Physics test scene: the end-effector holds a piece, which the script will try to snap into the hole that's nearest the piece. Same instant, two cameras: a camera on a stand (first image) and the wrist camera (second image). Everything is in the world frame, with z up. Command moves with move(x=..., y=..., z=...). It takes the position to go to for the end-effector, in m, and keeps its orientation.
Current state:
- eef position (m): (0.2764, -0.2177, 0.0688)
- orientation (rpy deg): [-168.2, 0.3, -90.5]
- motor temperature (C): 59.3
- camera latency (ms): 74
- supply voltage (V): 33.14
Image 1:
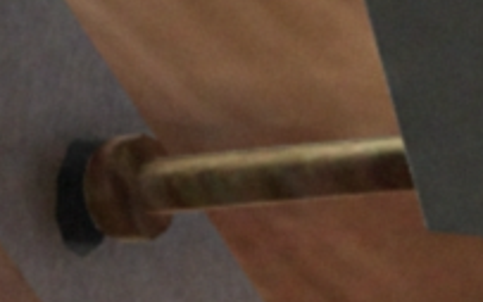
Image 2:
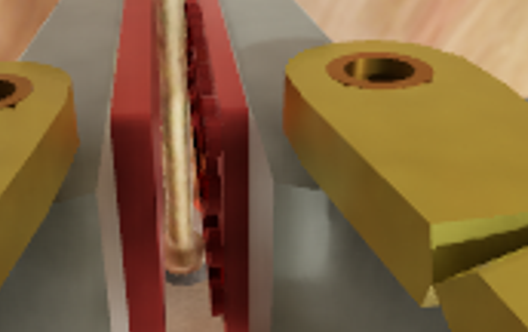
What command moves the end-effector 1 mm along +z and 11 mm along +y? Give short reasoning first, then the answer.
Now at (0.2764, -0.2177, 0.0688)
Move by (0.0000, 0.0110, 0.0010)
x: 0.2764 + 0.0000 = 0.2764
y: -0.2177 + 0.0110 = -0.2067
z: 0.0688 + 0.0010 = 0.0698
So: move(x=0.2764, y=-0.2067, z=0.0698)
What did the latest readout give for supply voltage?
33.14 V
